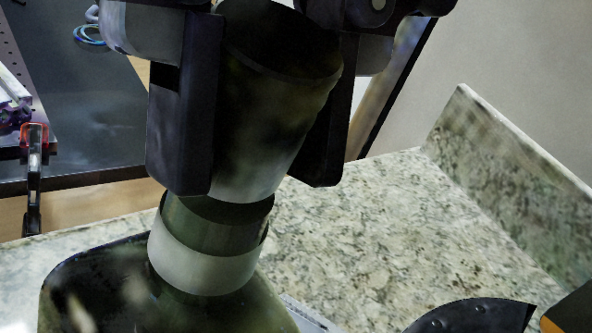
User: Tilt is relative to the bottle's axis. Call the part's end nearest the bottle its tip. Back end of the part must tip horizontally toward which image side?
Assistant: Left
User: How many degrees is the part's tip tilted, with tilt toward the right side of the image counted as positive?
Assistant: -4.6°
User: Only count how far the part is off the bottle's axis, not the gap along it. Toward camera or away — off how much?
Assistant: 1.3 mm away from the camera.
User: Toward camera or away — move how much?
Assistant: 1.3 mm toward the camera.
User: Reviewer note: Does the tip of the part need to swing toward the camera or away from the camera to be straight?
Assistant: The tip needs to swing 2.4° toward the camera.
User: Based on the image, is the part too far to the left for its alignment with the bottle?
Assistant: Yes
